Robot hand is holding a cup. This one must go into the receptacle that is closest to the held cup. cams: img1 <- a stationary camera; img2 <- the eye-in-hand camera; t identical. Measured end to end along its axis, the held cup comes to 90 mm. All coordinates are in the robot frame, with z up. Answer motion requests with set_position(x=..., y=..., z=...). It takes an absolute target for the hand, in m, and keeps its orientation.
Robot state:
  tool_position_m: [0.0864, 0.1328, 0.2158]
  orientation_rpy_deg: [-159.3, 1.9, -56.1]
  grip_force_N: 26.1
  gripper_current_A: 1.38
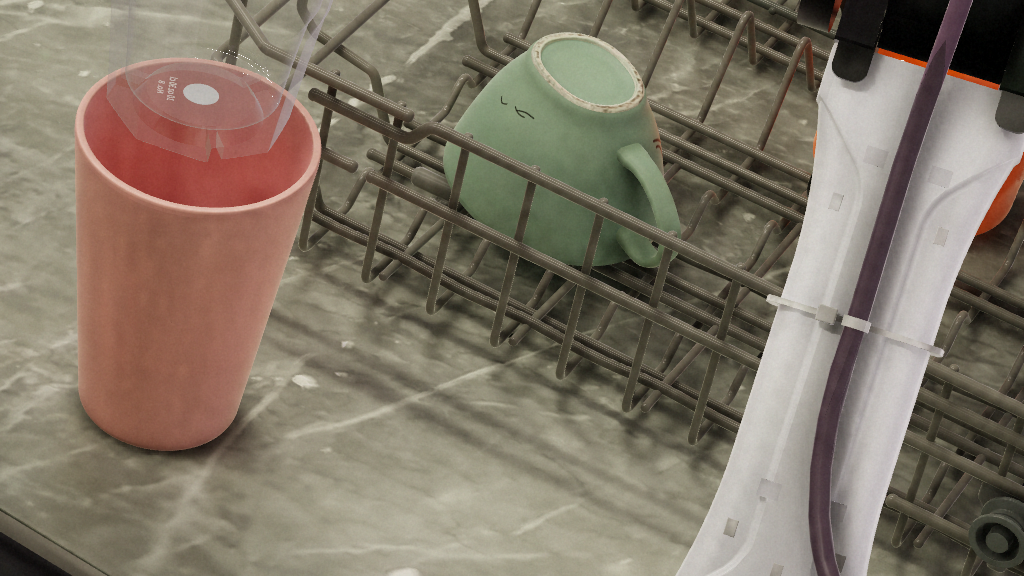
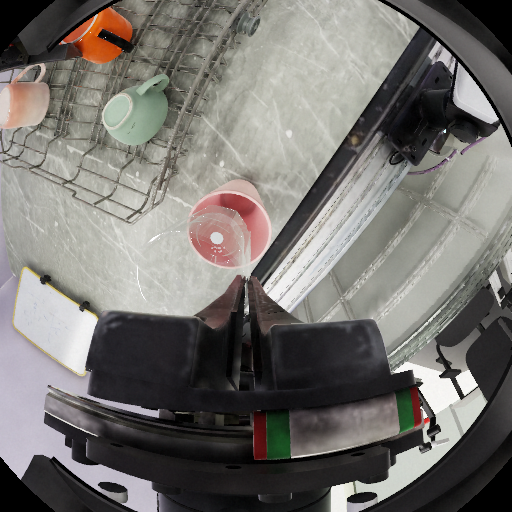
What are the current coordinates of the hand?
[0.0864, 0.1328, 0.2158]
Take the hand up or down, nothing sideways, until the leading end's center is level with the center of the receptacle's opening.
set_position(x=0.0864, y=0.1328, z=0.2126)
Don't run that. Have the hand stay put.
set_position(x=0.0864, y=0.1328, z=0.2158)
